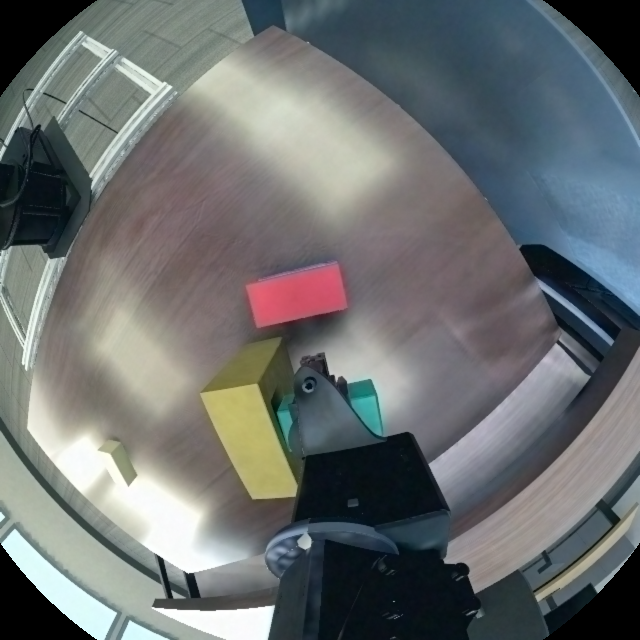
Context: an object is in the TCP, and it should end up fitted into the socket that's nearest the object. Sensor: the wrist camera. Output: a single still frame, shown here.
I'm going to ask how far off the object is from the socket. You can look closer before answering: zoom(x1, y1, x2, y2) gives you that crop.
zoom(270, 350, 420, 500)
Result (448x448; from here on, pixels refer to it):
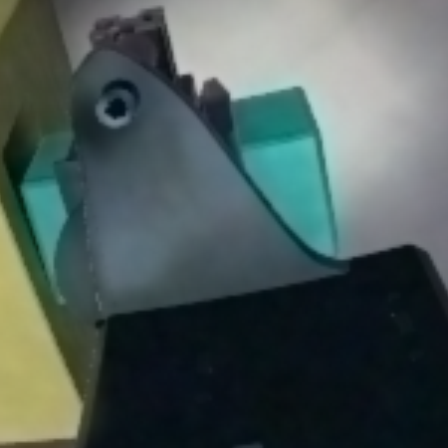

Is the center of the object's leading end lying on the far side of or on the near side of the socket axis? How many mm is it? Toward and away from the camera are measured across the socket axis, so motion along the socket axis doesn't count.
Hard to tell from this view: probably between 5.0 mm to the near side and 5.0 mm to the far side. A closer look or another angle would help.

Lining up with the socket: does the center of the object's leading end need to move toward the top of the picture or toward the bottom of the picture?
up

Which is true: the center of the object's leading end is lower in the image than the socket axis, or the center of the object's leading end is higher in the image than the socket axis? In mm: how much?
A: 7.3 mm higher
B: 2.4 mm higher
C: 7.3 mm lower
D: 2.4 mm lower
C

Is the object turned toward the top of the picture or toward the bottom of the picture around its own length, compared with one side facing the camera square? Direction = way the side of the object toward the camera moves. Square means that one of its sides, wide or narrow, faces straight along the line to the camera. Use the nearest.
down

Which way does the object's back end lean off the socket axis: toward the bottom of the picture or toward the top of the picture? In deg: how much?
1 deg down
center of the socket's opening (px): [37, 185]
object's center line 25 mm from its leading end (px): [160, 199]
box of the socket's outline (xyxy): [1, 88, 66, 288]
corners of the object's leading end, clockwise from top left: [42, 133], [73, 243], [55, 306], [17, 184]
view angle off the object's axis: 74 deg
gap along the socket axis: 1.0 mm
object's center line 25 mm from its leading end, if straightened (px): [160, 197]
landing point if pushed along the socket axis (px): [43, 217]
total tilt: 1 deg
